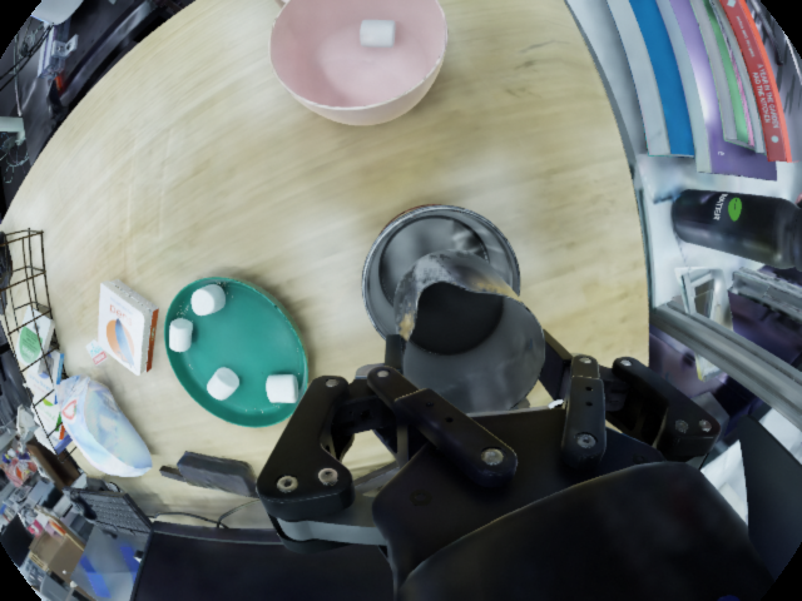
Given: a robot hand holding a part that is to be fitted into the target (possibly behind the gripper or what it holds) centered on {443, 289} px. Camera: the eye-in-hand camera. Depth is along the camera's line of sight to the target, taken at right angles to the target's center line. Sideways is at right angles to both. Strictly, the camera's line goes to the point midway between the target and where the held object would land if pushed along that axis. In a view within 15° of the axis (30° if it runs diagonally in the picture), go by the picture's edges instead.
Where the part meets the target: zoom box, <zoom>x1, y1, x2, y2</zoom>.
<zoom>330, 140, 620, 430</zoom>
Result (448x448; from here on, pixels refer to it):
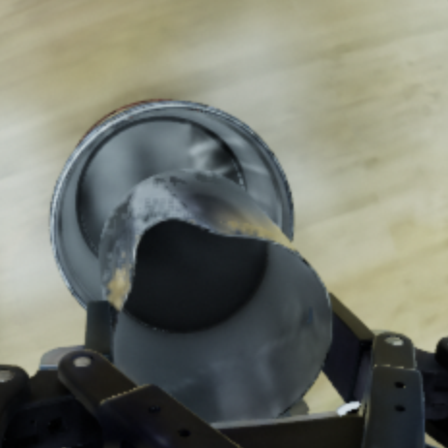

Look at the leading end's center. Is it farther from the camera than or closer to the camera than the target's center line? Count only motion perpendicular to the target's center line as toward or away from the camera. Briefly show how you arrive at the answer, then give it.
Leading end at [186, 256], target at [175, 231]
Gap along the axis ≈ 1.6 mm
Pushed straight in, it lands at [185, 254]
Its miss has a component of 25.6 px farther from the camera
Scale that way ≈ 2.1 px/mm
Offset = 25.6 / 2.1 = 12.2 mm
Answer: Farther

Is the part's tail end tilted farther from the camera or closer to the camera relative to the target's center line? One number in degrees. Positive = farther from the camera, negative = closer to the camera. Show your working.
If it were straight, the part would be seen about 20° from end-on
It's seen about 20° from end-on
Its tail end leans 20 - 20 = 0°
Answer: 0
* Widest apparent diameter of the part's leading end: 173 px
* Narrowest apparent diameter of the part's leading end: 163 px
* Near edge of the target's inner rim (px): [122, 119]
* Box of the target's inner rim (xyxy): [54, 107, 291, 339]
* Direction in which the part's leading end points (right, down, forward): [0.00, -0.30, 0.95]
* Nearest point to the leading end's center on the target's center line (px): [176, 232]
